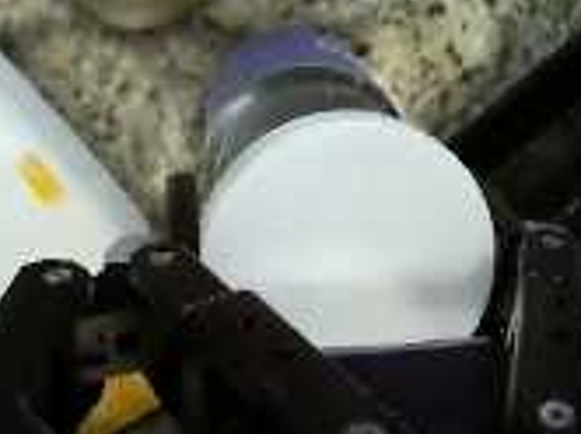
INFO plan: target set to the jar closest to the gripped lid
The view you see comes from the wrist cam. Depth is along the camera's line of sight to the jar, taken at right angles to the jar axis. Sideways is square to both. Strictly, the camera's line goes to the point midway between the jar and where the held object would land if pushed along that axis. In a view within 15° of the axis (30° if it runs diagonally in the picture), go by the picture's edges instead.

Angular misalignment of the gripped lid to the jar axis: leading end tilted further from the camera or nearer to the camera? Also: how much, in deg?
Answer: 10 deg further
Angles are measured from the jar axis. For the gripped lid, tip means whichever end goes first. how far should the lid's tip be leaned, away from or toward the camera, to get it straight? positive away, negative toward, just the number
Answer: -10°
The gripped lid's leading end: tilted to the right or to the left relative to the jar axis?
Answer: Left
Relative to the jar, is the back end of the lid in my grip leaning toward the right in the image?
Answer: Yes
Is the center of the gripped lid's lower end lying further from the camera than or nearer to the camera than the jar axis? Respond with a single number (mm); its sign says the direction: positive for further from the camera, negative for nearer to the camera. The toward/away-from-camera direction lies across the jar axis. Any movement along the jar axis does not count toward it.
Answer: -4
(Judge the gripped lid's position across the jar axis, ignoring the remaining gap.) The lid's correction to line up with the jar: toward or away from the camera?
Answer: Away
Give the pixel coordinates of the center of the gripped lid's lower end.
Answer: (342, 260)
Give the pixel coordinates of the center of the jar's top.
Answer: (317, 191)
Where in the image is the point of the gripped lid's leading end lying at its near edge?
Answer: (287, 122)
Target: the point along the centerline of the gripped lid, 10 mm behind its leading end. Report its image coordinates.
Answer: (353, 275)
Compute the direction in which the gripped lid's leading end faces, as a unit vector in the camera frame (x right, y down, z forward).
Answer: [-0.07, -0.18, 0.98]
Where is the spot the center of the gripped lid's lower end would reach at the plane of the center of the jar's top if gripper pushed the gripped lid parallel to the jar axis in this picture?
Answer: (312, 180)
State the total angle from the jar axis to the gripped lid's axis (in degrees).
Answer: 11
